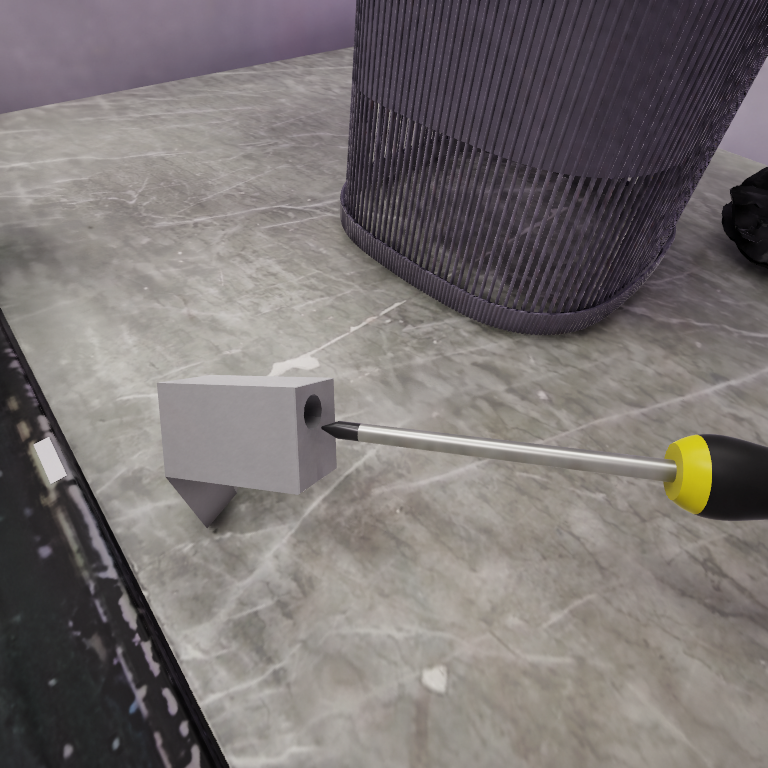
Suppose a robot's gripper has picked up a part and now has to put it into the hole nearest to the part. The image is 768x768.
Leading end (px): (321, 427)
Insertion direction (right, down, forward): [-0.94, -0.03, 0.35]
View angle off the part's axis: 65°
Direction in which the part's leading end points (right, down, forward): [-0.95, -0.08, 0.30]
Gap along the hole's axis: 3.3 mm
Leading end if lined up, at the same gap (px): (321, 412)
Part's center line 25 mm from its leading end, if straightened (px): (392, 432)
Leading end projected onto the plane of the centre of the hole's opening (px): (313, 427)
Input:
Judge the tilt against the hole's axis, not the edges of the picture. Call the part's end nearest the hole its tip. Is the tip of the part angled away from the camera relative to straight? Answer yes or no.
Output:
no
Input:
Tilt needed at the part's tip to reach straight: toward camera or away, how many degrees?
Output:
Away, 3°
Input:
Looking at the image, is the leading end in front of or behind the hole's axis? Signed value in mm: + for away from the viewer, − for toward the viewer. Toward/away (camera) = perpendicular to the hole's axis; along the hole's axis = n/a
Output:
0.9
